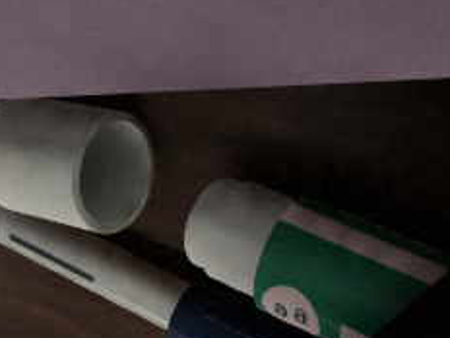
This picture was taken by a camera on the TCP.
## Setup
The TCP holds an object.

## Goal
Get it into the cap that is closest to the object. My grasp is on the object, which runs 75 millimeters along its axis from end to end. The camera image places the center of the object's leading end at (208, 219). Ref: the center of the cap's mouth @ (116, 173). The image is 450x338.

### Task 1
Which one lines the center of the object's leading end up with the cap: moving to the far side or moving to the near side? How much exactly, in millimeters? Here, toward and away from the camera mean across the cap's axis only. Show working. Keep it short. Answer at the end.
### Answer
Leading end at (208, 219), cap at (116, 173)
Gap along the axis ≈ 13.1 mm
Pushed straight in, it lands at (144, 204)
Its miss has a component of 33.8 px to the far side
Scale that way ≈ 3.97 px/mm
Offset = 33.8 / 3.97 = 8.5 mm
Answer: Near side, 8.5 mm
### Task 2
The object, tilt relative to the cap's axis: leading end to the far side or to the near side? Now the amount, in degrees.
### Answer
Near side, 9°
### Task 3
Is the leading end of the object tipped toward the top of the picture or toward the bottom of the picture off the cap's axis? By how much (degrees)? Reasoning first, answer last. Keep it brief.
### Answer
Leading end at (208, 219)
30 mm back along its center line: (374, 292)
If it were straight, that would be at (374, 257)
The difference has a component of 35.3 px toward the bottom of the picture
At about 6.76 px/mm, that's 35.3 / 6.76 = 5.2 mm
Its tail end leans asin(5.2 / 30) = 10° that way, so its leading end points toward the top of the picture
Answer: Up, 10°
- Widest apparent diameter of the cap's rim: 106 px
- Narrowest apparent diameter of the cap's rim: 69 px
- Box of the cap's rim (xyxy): [79, 120, 150, 225]
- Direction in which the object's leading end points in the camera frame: [-0.86, -0.40, 0.31]
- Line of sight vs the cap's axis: 50°
